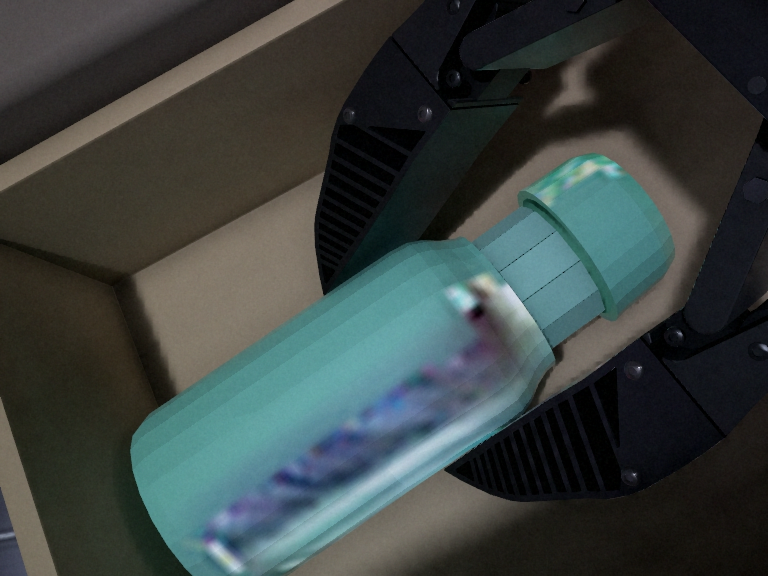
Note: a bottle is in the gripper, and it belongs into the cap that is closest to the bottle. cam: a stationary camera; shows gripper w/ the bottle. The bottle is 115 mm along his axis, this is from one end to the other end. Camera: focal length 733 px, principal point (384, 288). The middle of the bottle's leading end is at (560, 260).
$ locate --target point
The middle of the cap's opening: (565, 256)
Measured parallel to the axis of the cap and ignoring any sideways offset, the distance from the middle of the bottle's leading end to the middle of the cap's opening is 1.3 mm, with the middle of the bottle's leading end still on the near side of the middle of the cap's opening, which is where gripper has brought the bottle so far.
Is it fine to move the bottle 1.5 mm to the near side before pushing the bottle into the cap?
Yes. It's already straight, so go ahead.
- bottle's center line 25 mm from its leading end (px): (481, 317)
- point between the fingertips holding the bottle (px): (406, 372)
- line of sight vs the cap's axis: 77°
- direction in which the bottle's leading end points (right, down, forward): [0.81, -0.59, 0.00]
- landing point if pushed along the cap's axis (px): (564, 257)
